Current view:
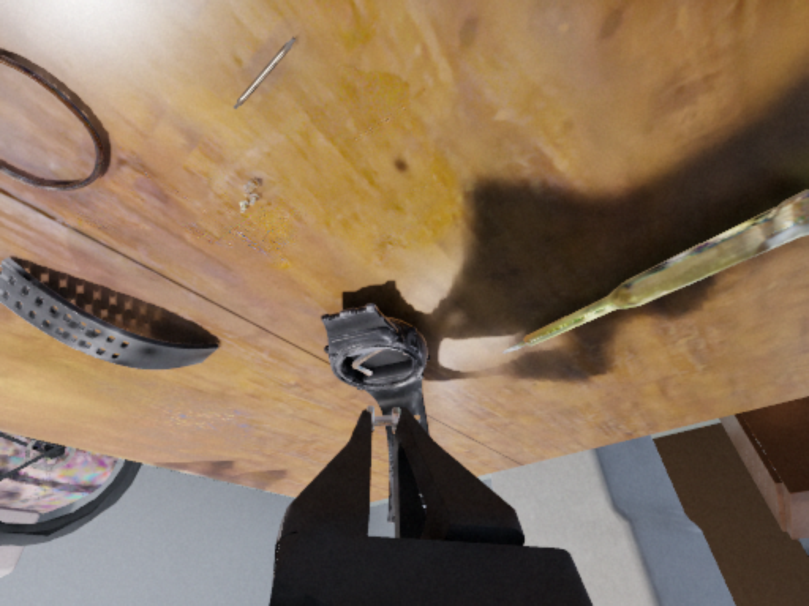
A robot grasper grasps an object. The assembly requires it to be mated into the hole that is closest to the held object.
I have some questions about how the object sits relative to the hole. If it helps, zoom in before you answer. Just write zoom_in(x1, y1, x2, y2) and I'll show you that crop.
zoom_in(310, 300, 470, 460)
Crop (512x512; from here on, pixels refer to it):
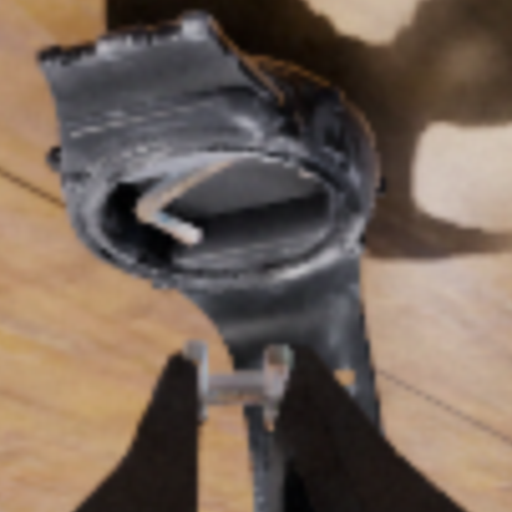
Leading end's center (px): [236, 371]
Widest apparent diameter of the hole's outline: 240 px
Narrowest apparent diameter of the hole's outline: 121 px
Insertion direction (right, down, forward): [-0.04, -0.77, 0.63]
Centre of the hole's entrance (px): [220, 220]
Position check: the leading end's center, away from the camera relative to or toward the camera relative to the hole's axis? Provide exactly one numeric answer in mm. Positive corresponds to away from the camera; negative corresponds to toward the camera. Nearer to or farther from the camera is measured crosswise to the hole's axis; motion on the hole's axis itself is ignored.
-4.9
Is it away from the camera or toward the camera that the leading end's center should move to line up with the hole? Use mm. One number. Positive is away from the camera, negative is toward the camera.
4.9
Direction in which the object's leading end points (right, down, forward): [-0.03, -0.58, 0.81]
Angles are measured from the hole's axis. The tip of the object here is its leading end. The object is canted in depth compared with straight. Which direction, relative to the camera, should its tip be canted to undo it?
Toward the camera
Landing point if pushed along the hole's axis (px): [236, 203]
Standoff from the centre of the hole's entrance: 26.0 mm
